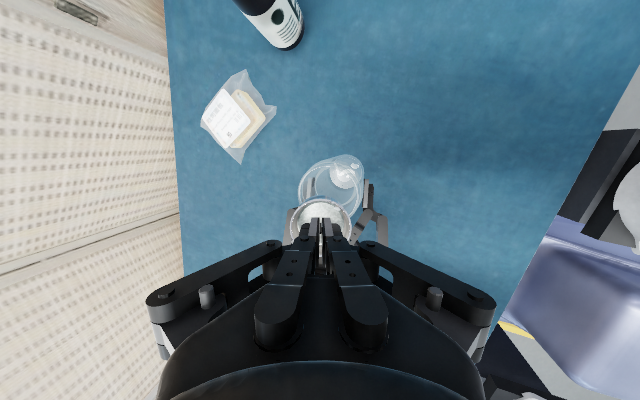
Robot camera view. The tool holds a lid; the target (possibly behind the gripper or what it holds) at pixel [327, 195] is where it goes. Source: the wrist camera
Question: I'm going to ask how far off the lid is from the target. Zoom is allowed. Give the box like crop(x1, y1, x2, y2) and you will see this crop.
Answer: crop(220, 140, 390, 310)
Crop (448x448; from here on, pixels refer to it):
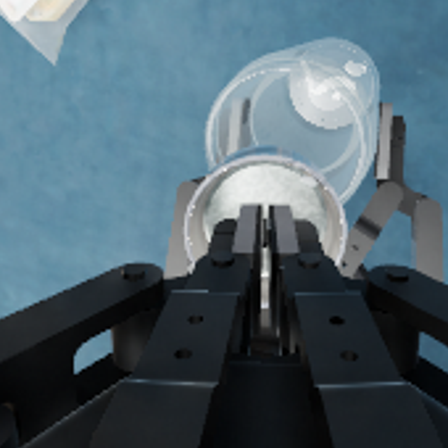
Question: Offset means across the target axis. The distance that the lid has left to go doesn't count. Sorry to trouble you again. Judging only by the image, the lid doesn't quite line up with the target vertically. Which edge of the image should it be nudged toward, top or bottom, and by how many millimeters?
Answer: Top, 19 mm
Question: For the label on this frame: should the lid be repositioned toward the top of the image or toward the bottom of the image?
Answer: Top
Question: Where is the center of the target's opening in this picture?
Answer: x=283, y=146
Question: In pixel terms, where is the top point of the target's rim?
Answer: x=284, y=72
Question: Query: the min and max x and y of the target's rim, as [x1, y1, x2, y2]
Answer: [213, 72, 358, 215]
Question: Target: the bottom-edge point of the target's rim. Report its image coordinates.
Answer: x=282, y=215
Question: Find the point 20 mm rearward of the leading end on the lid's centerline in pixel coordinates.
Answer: x=265, y=232
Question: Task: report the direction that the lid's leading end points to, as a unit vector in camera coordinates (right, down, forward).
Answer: [0.01, -0.25, 0.97]
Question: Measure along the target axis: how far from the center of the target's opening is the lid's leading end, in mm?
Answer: Unclear at this size: about 6 to 26 mm. A closer look would help.
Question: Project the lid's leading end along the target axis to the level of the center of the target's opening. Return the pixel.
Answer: x=274, y=196
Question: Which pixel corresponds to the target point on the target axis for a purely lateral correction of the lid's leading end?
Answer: x=275, y=157
